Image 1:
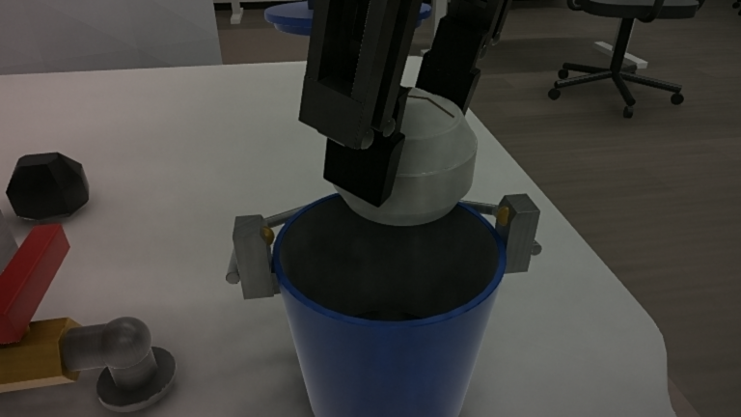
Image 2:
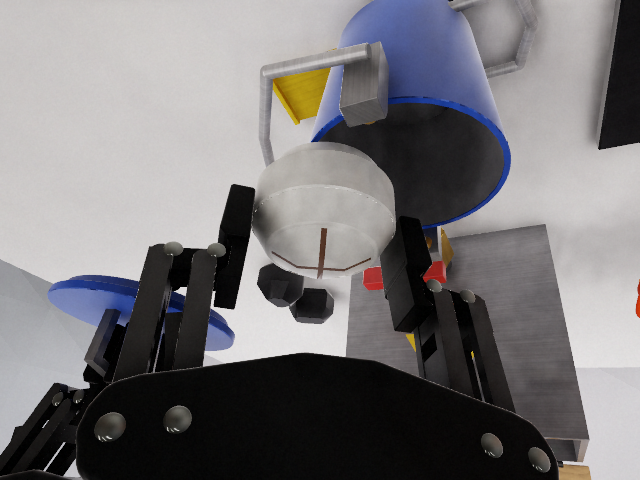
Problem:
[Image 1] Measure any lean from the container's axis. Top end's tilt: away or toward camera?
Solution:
toward

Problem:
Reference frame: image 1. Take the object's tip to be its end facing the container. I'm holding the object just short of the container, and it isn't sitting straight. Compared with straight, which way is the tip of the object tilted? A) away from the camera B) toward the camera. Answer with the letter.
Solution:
A

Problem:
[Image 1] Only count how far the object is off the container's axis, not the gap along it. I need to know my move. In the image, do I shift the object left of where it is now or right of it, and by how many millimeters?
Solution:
Left of it, 3.2 mm

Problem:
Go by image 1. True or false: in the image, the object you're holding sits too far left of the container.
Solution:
False

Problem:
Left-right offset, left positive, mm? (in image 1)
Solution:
-3.2 mm

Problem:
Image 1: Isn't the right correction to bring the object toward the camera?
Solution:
Yes
